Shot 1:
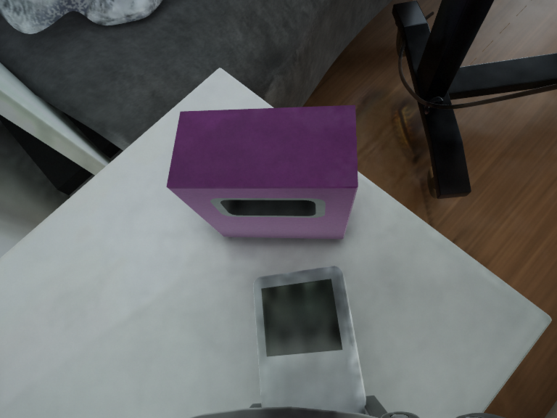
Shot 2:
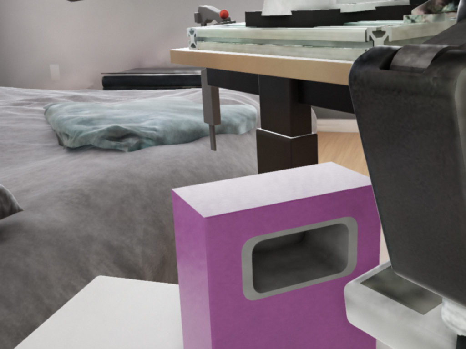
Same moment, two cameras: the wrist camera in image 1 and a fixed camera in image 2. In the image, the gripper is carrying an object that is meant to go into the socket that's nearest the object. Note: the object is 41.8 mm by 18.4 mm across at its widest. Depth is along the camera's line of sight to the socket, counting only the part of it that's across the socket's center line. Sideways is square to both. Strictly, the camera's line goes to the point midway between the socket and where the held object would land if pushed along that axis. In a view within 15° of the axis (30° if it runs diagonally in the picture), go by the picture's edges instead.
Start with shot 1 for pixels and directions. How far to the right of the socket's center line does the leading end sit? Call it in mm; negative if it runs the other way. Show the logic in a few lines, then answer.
Leading end at (298, 273), socket at (269, 208)
Gap along the axis ≈ 32.2 mm
Pushed straight in, it lands at (300, 208)
Its miss has a component of 30.8 px to the right
Scale that way ≈ 1.96 px/mm
Offset = 30.8 / 1.96 = 15.7 mm
Answer: 15.7
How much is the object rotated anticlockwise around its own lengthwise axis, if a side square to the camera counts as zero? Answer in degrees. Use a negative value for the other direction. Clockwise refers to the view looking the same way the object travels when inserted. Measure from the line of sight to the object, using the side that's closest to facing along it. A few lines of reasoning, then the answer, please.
Across its leading end, its midline runs from (258, 278) to (340, 266)
Square to the camera, that would run from (256, 277) to (340, 268)
So it's rolled about 11° anticlockwise
Answer: 11
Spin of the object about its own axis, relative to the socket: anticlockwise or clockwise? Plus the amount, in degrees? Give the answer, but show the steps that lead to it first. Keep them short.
Across its leading end, its midline runs from (258, 278) to (340, 266)
Matched to the socket, that would run from (256, 278) to (340, 267)
So it's rolled about 8° anticlockwise
Answer: anticlockwise, 8°
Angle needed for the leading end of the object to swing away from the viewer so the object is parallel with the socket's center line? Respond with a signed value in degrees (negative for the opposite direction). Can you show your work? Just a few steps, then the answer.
If it were straight, the object would be seen about 82° from end-on
It's seen about 81° from end-on
Its rear end leans 82 - 81 = 1° toward the viewer, so its leading end points away from the viewer
Answer: -1
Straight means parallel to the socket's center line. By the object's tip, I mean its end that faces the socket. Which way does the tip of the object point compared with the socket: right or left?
Left
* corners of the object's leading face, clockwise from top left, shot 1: (252, 276), (338, 263), (341, 269), (263, 280)
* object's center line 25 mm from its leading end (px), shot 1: (305, 329)
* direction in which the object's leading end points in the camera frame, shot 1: [-0.10, -0.93, 0.36]
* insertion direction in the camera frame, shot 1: [0.05, -0.94, 0.33]
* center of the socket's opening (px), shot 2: (302, 257)
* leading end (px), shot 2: (380, 280)
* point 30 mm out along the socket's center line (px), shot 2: (342, 287)
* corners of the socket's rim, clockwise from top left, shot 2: (251, 242), (348, 221), (347, 270), (253, 295)
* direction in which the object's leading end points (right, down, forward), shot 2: [-0.54, -0.21, 0.81]
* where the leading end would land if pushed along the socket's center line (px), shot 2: (333, 250)
